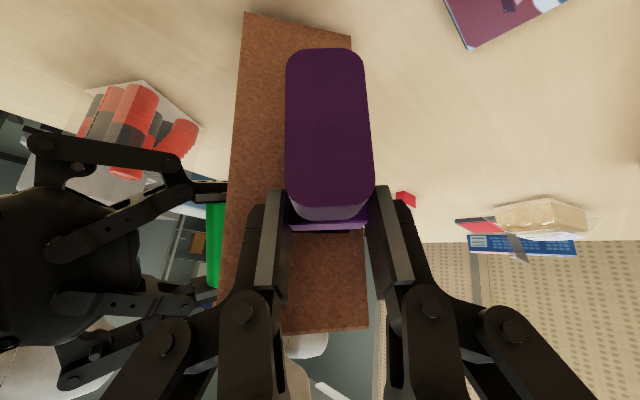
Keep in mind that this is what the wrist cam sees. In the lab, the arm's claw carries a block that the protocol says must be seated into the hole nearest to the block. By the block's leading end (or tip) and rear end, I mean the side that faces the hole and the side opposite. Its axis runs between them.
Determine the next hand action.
Swing the block's rear end 14° right, pivoting on its leading end. Move the block 2.3 mm left. Then guide it straight in.
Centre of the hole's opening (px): x=317, y=172
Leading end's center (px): x=324, y=167
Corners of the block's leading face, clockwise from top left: x=292, y=114, x=352, y=113, x=361, y=228, x=292, y=231
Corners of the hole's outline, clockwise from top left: x=286, y=115, x=344, y=122, x=350, y=233, x=283, y=232
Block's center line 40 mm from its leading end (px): x=327, y=119
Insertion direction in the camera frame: [-0.24, 0.26, 0.94]
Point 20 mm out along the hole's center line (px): x=327, y=155
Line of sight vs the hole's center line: 26°
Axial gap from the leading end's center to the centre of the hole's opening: 6.3 mm
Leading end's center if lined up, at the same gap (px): x=320, y=167
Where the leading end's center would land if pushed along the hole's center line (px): x=321, y=172
